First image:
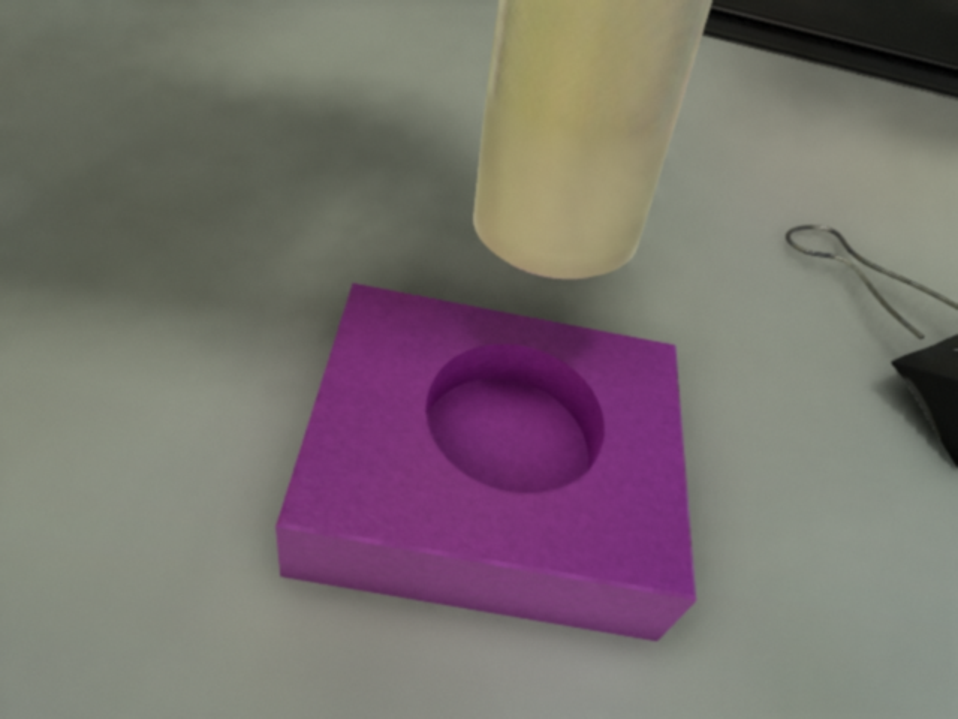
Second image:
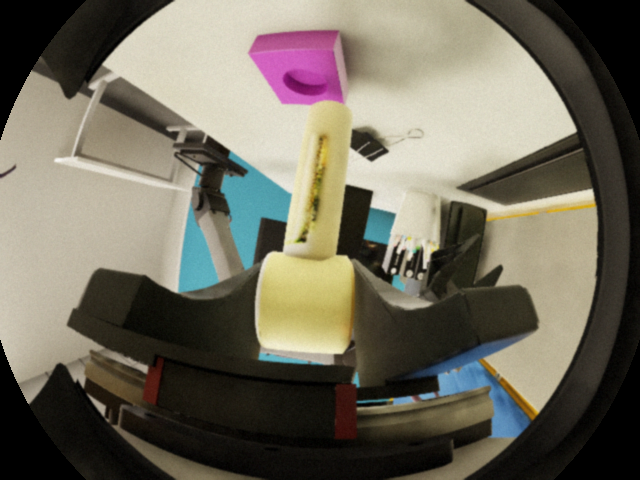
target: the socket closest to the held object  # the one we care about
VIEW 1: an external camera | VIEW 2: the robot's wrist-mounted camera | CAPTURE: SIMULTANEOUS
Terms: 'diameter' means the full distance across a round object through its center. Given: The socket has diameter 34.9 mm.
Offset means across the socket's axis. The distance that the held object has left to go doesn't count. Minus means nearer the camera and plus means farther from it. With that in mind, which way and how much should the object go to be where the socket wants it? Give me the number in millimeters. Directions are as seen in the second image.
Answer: +7.6 mm

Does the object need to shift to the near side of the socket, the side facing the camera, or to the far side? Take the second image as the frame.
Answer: far

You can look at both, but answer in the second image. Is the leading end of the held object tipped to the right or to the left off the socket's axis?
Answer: left

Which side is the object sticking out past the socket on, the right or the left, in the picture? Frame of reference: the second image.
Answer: right

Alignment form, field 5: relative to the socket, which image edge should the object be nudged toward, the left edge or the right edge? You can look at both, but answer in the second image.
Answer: Left edge

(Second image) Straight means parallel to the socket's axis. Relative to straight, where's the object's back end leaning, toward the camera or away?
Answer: It's leaning toward the camera.

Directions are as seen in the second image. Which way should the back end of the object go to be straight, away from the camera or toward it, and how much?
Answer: Away from the camera, 6 degrees.

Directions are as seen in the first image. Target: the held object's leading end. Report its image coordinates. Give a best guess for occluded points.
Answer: (553, 238)

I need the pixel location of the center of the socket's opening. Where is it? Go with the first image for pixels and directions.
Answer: (516, 413)

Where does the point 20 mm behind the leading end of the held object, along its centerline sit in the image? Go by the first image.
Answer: (573, 140)

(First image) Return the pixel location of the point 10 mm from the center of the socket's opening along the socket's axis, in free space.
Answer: (526, 381)

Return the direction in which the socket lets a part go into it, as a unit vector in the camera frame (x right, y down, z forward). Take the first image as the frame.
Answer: [-0.16, 0.63, 0.76]

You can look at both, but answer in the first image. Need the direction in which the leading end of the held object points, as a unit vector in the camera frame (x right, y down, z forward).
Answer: [-0.11, 0.73, 0.67]

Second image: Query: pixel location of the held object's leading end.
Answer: (330, 111)

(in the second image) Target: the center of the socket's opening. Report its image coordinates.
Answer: (305, 83)

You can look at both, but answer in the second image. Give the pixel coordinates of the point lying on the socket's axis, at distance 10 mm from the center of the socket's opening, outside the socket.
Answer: (302, 93)

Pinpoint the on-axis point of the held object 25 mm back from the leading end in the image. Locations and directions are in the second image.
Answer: (326, 142)

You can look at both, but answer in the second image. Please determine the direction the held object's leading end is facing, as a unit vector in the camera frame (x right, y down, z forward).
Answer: [0.10, -0.99, 0.05]

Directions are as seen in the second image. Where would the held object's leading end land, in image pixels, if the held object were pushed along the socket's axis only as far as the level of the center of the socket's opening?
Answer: (336, 85)

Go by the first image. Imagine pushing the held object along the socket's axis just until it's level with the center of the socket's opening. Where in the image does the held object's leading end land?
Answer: (526, 323)

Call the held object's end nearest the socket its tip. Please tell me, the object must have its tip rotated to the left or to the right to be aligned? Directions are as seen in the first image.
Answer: To the left.

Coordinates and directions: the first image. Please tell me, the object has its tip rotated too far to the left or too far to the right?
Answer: Too far to the right.
